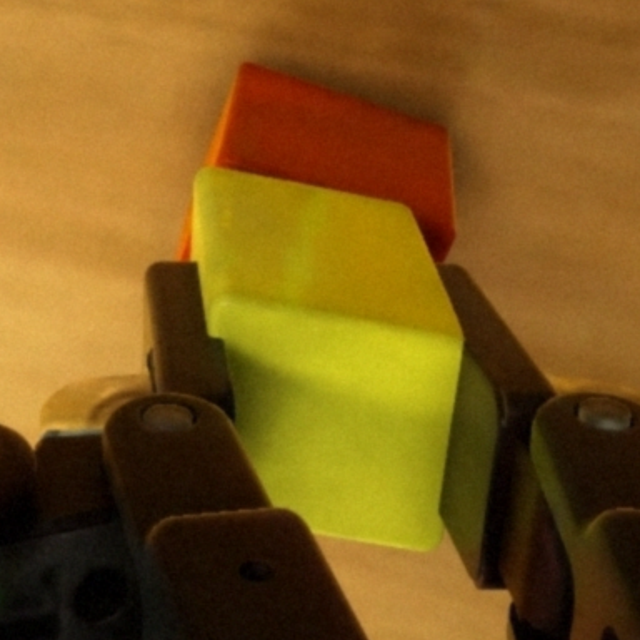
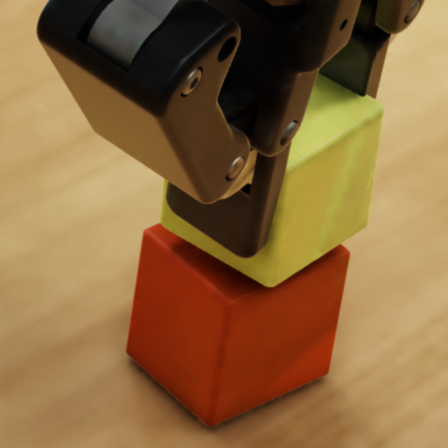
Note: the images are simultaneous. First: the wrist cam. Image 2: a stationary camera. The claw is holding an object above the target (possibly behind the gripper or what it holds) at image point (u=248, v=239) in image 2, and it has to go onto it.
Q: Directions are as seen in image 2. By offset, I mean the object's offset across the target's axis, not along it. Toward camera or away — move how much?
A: 0.7 mm away from the camera.

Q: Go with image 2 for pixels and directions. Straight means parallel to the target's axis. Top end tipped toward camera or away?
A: toward

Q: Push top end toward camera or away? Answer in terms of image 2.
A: away
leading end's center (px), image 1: (296, 280)
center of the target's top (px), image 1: (302, 279)
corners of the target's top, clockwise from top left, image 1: (219, 150), (460, 233), (378, 398), (156, 321)
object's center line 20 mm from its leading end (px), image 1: (316, 362)
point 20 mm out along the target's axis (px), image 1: (292, 363)
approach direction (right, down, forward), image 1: [0.20, -0.47, 0.86]
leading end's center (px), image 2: (264, 224)
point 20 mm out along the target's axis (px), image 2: (261, 160)
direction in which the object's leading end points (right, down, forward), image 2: [-0.11, 0.69, 0.72]
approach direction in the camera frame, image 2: [-0.16, 0.80, 0.58]
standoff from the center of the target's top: 5.0 mm
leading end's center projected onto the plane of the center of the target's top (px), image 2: (261, 243)
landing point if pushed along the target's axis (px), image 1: (298, 261)

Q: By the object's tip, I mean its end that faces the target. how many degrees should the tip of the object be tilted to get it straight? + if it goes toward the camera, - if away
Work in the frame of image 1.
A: +3°

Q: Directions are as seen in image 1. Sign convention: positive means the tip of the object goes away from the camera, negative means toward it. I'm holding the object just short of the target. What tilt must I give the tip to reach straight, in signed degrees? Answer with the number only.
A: -3
